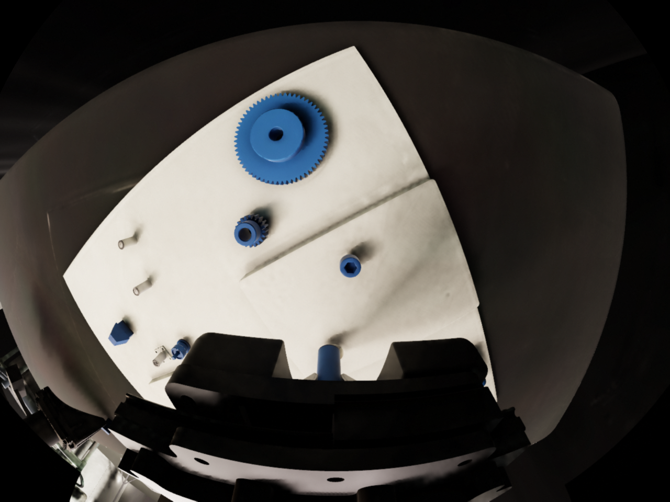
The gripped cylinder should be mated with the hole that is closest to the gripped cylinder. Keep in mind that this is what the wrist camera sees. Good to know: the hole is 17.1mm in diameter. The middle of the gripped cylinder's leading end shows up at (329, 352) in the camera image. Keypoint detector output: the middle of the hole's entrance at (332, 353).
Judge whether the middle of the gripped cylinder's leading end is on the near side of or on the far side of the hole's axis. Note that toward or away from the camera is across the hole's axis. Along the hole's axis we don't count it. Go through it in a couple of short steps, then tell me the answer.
Leading end at (329, 352), hole at (332, 353)
Gap along the axis ≈ 7.2 mm
Pushed straight in, it lands at (329, 346)
Its miss has a component of 6.7 px to the near side
Scale that way ≈ 1.06 px/mm
Offset = 6.7 / 1.06 = 6.3 mm
Final answer: Near side
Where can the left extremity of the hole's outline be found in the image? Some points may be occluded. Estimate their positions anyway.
(320, 353)
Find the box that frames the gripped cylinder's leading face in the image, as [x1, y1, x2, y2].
[318, 343, 340, 359]
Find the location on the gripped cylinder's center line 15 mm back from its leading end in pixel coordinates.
(328, 366)
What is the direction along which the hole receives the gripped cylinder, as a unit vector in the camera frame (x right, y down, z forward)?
[-0.02, -0.24, 0.97]
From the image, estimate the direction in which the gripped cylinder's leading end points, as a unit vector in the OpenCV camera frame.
[-0.01, -0.35, 0.94]
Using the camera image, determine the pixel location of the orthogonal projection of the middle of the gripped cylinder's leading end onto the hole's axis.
(332, 358)
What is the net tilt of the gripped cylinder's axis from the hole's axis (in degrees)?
7
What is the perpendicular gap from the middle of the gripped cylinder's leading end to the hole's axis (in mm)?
6.8
